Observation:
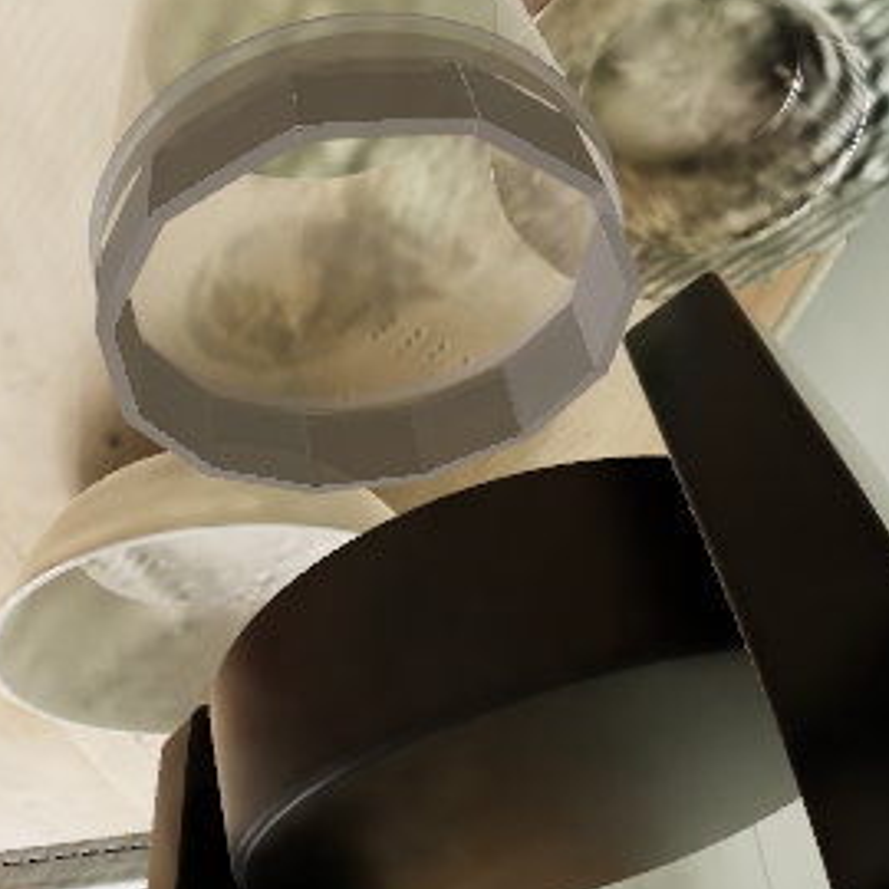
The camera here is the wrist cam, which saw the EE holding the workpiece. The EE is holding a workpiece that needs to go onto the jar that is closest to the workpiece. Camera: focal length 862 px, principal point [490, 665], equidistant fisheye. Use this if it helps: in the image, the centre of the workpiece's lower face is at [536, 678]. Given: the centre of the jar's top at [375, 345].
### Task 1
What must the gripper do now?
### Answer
Swing the workpiece's back end 3° left and 8° to the far side, pivoting on its leading end. Shift the workpiece 6 mm left and 12 mm to the near side. Then slide it straight on.
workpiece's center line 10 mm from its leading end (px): [572, 793]
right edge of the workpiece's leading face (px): [824, 594]
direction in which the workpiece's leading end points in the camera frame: [-0.25, -0.85, 0.46]
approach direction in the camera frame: [-0.22, -0.92, 0.34]
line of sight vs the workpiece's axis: 64°
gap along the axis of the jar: 26 mm
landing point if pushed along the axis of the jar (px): [466, 413]
